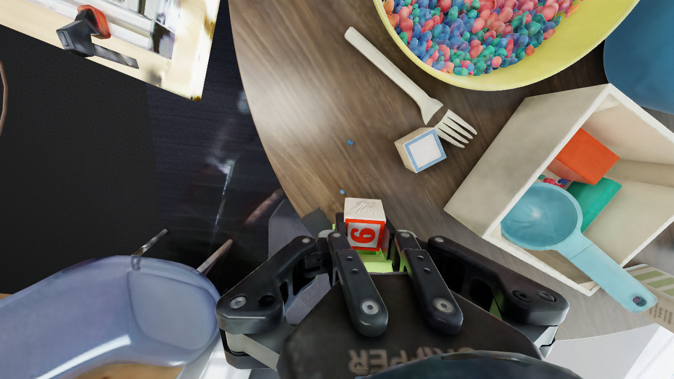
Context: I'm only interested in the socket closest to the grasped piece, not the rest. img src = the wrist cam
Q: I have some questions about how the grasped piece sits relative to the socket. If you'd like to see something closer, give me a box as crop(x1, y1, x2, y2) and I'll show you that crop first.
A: crop(320, 170, 420, 270)
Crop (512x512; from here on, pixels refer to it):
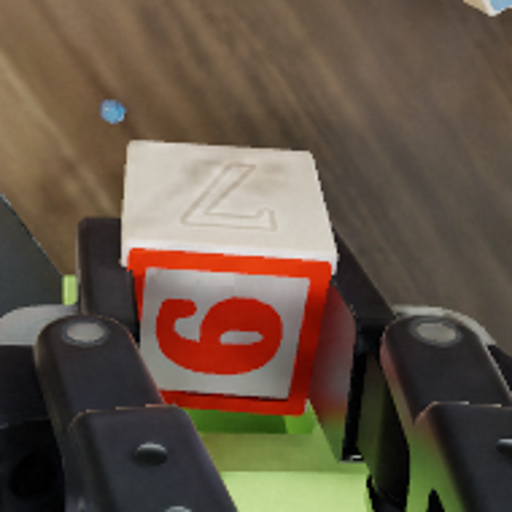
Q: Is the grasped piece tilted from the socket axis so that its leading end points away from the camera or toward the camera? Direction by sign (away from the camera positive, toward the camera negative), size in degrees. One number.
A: 0
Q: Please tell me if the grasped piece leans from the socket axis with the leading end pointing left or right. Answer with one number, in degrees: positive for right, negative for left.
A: -1
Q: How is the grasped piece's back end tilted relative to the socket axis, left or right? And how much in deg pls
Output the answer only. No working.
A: 1 degree right
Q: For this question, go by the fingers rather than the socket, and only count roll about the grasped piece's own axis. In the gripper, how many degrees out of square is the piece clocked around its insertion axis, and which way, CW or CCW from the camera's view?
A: 6° CW
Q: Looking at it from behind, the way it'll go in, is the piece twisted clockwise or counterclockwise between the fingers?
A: clockwise
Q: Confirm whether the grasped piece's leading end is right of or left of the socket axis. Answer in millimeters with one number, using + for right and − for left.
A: -0.1
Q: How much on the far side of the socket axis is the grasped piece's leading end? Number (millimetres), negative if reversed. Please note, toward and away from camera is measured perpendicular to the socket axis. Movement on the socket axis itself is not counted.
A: 0.7
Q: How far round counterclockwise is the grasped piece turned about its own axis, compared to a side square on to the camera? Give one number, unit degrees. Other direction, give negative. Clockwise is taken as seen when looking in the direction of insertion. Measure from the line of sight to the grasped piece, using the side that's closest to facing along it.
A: 7
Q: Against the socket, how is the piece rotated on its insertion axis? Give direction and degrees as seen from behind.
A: Clockwise 4°
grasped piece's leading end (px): (205, 347)
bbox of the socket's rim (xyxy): [106, 299, 318, 434]
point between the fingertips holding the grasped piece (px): (200, 265)
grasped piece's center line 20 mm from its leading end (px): (216, 248)
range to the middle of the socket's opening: 17.6 cm
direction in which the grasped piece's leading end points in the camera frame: [-0.04, 0.89, 0.46]
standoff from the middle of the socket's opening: 2.3 mm
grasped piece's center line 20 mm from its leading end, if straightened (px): (215, 248)
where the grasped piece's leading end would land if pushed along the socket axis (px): (203, 358)
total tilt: 1 degree
